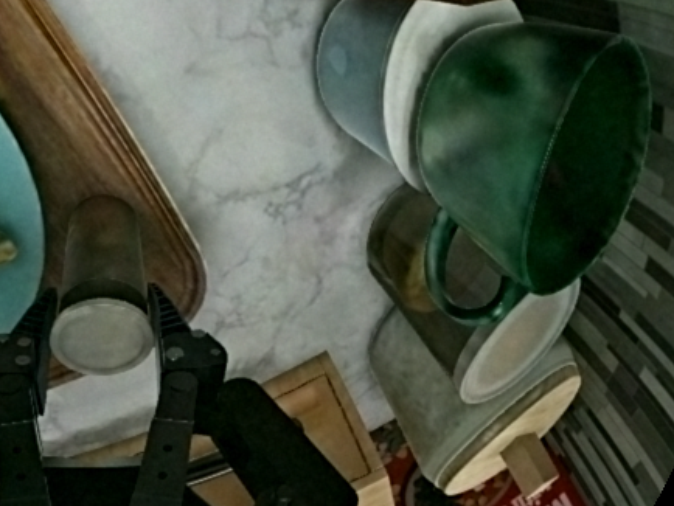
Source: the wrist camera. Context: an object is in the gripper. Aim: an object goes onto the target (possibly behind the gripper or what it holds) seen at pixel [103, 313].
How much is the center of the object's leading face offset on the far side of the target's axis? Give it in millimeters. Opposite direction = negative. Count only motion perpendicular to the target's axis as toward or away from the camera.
+1
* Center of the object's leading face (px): (102,335)
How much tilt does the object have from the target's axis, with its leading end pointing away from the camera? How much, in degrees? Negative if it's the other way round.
-2
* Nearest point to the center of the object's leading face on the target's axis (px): (103,334)
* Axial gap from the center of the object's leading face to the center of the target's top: 13 mm
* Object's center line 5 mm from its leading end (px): (102,344)
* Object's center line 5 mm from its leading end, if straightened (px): (102,343)
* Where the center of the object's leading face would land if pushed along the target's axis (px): (102,314)
